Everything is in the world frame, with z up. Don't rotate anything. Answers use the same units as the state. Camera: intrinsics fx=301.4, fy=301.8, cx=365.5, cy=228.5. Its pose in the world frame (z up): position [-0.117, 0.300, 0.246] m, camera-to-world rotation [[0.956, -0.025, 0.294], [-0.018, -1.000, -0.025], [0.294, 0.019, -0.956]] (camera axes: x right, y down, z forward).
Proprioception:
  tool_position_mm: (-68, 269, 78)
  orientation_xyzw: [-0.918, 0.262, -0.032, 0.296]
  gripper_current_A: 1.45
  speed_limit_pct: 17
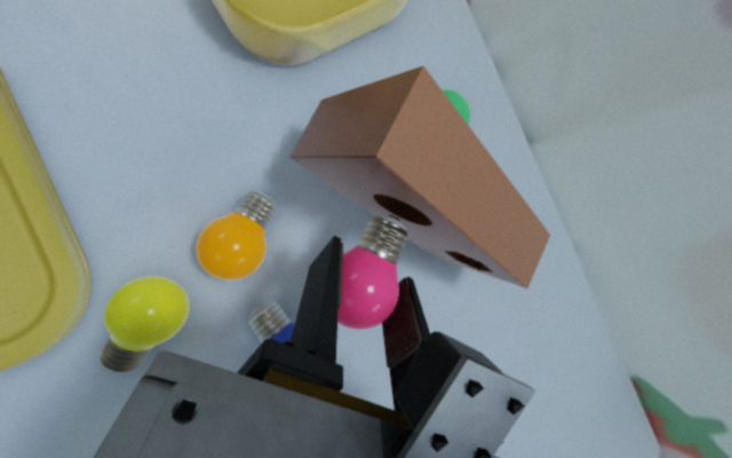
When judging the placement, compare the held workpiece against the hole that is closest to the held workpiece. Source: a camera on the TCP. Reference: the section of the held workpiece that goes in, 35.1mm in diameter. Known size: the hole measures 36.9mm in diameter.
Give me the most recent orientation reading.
[-0.918, 0.262, -0.032, 0.296]
